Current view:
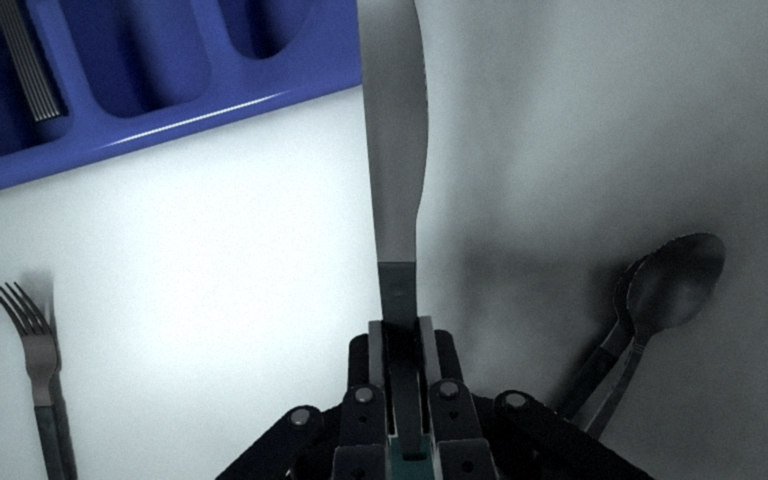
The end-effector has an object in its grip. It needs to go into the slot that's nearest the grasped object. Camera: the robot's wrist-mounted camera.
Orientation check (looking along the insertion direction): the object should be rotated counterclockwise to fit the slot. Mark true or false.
True

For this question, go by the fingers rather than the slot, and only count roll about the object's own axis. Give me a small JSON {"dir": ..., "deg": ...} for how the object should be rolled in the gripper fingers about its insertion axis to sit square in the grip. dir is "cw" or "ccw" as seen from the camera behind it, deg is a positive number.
{"dir": "ccw", "deg": 7.1}

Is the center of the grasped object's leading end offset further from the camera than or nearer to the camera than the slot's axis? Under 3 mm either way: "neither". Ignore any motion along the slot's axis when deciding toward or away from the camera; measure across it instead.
neither

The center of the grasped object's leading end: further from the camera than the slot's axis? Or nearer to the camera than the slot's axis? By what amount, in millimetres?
further, 0.4 mm

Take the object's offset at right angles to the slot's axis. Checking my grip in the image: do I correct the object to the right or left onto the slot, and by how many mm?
Right, 1.8 mm

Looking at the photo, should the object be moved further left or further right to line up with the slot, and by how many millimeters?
Further right, 1.8 mm

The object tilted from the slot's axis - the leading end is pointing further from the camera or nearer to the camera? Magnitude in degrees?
nearer, 8.6 degrees
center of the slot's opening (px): (414, 456)
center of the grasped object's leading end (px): (410, 450)
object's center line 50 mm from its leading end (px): (405, 381)
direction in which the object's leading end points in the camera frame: [0.07, 0.82, 0.57]
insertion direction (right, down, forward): [0.07, 0.72, 0.69]
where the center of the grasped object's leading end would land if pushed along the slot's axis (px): (410, 455)
